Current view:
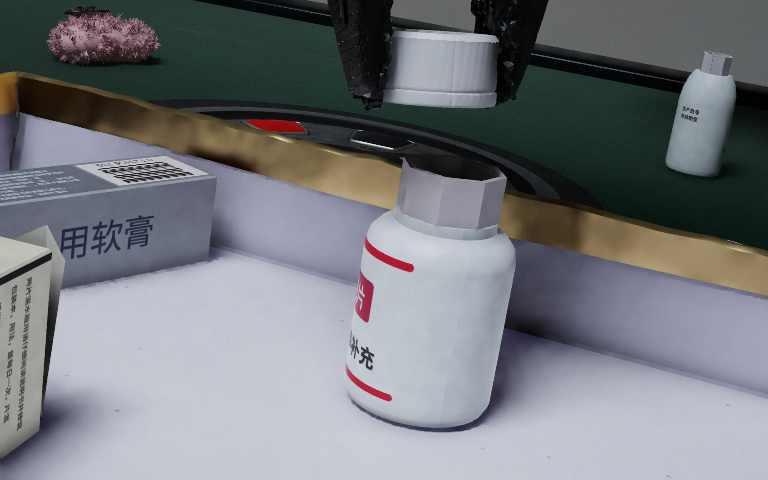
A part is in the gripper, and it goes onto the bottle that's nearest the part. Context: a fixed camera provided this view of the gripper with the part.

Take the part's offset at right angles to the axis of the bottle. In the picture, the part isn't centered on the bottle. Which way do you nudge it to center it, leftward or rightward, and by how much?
Rightward, 8 mm
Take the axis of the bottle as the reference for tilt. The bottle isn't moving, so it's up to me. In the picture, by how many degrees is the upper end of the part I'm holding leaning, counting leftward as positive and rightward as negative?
5°
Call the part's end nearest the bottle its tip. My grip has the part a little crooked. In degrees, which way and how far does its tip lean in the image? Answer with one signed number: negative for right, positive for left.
-5°
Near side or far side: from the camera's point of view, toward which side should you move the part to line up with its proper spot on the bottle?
Far side
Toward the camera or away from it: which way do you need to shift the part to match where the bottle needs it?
Away
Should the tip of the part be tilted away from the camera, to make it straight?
Yes
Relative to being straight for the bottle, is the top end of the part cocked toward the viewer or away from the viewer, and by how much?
Away from the viewer, 6°
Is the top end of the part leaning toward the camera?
No
